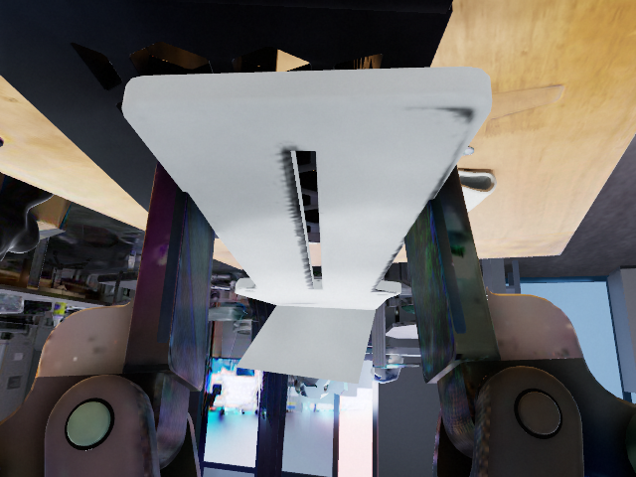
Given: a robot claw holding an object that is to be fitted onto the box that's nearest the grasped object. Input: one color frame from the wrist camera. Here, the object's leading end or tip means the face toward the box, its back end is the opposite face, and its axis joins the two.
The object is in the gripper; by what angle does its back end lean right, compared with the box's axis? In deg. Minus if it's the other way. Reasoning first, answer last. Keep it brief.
Leading end at (325, 257)
30 mm back along its center line: (322, 363)
If it were straight, that would be at (321, 363)
The difference has a component of 0.8 px right
At about 3.63 px/mm, that's 0.8 / 3.63 = 0.2 mm
Its back end leans asin(0.2 / 30) = 0° that way
Answer: 0
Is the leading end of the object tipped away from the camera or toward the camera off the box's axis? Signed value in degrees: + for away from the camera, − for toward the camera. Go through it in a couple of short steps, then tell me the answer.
If it were straight, the object would be seen about 76° from end-on
It's seen about 76° from end-on
Its back end leans 76 - 76 = 0°
Answer: 0
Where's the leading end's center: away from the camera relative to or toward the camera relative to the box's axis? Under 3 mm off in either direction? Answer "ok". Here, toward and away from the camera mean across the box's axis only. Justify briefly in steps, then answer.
Leading end at (325, 257), box at (243, 178)
Gap along the axis ≈ 19.3 mm
Pushed straight on, it lands at (327, 196)
Its miss has a component of 12.2 px away from the camera
Scale that way ≈ 1.31 px/mm
Offset = 12.2 / 1.31 = 9.3 mm
Answer: Away
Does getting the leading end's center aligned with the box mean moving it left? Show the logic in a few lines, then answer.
Leading end at (325, 257), box at (243, 178)
Gap along the axis ≈ 19.3 mm
Pushed straight on, it lands at (327, 196)
Its miss has a component of 84.3 px right
Scale that way ≈ 3.42 px/mm
Offset = 84.3 / 3.42 = 24.6 mm
Answer: Yes
